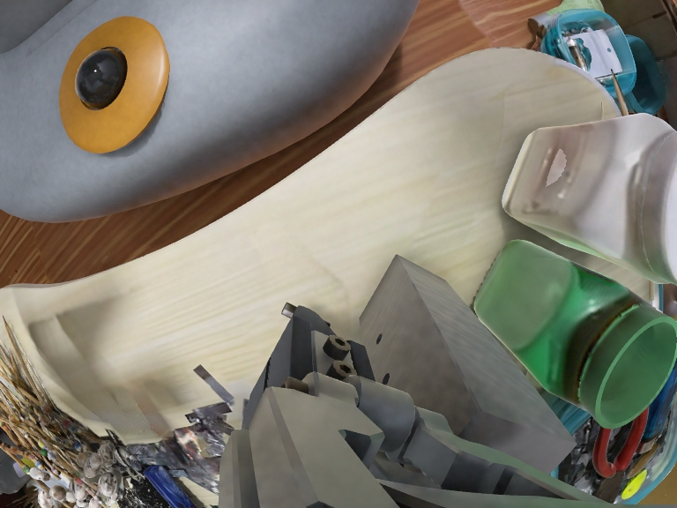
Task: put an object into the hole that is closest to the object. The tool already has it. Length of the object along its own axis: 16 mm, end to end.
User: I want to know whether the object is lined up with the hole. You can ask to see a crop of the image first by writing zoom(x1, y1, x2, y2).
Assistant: zoom(270, 270, 430, 430)
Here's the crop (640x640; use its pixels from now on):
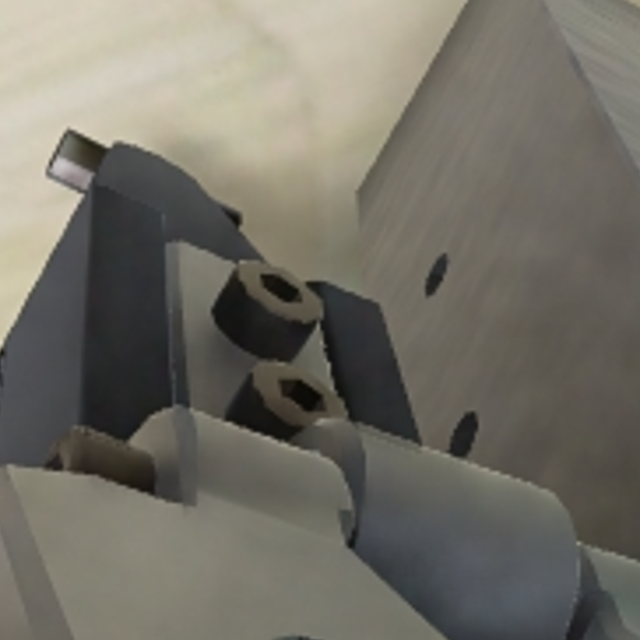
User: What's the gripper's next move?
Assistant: Tilt the object's back end 4° away from the viewer, pivoting on its leading end. Move the object 8 mm toward the bottom of the picture and 4 mm toward the viewer. Then push it straight in.
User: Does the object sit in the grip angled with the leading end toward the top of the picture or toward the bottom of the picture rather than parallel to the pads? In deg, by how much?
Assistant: 0°
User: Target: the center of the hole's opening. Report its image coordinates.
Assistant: (462, 439)
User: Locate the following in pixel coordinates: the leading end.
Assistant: (230, 236)
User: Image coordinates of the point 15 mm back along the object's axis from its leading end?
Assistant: (71, 159)
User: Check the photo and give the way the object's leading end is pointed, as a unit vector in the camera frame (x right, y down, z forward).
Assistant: [0.88, 0.46, 0.14]
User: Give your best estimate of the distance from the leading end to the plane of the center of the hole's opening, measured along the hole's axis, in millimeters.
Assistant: 25 mm
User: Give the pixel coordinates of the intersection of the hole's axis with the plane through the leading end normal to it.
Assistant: (196, 319)
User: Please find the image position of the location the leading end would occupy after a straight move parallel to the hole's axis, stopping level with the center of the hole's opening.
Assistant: (486, 355)
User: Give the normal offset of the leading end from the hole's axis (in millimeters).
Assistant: 8 mm
